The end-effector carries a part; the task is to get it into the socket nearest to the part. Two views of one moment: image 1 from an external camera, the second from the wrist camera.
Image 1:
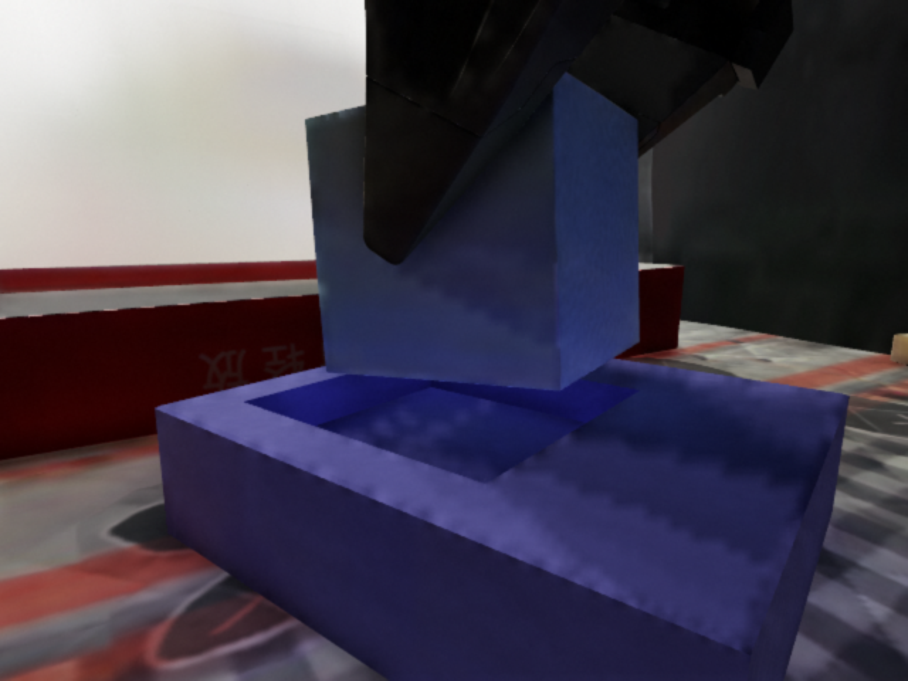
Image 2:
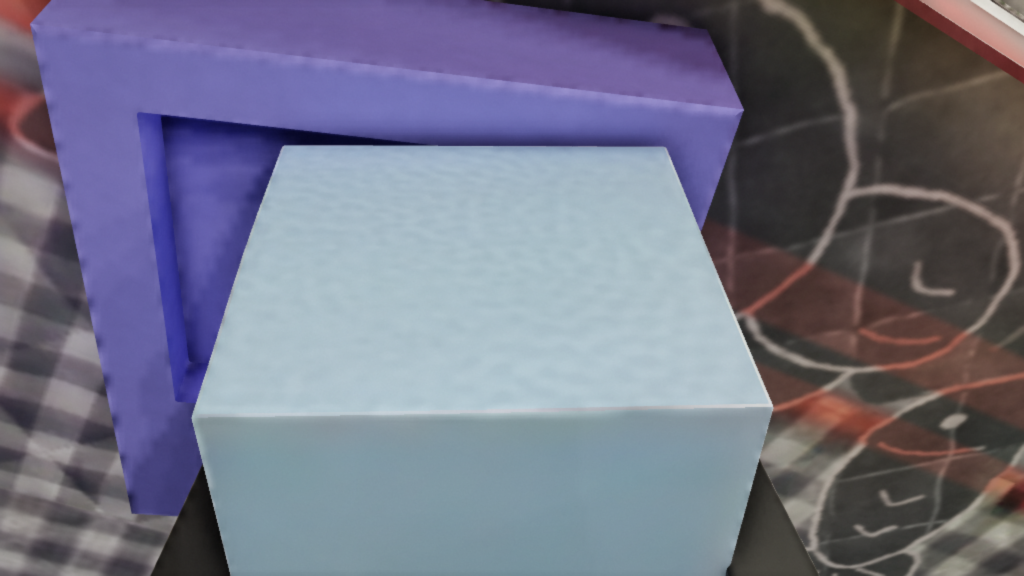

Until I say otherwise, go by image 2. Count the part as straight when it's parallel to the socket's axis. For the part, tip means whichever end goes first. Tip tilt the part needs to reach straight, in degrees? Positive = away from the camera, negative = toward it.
-5°
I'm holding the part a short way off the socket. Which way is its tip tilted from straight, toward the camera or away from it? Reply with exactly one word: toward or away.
away
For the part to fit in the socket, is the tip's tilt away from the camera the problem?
Yes
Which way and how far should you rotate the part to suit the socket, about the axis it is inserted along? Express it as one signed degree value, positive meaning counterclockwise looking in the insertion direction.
-7°
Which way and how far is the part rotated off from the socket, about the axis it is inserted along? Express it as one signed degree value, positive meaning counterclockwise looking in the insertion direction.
+7°
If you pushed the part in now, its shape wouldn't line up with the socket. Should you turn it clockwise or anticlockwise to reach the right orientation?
Turn it clockwise.
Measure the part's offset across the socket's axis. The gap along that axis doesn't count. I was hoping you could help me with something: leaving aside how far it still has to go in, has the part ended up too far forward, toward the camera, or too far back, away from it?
forward
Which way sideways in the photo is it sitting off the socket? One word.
right
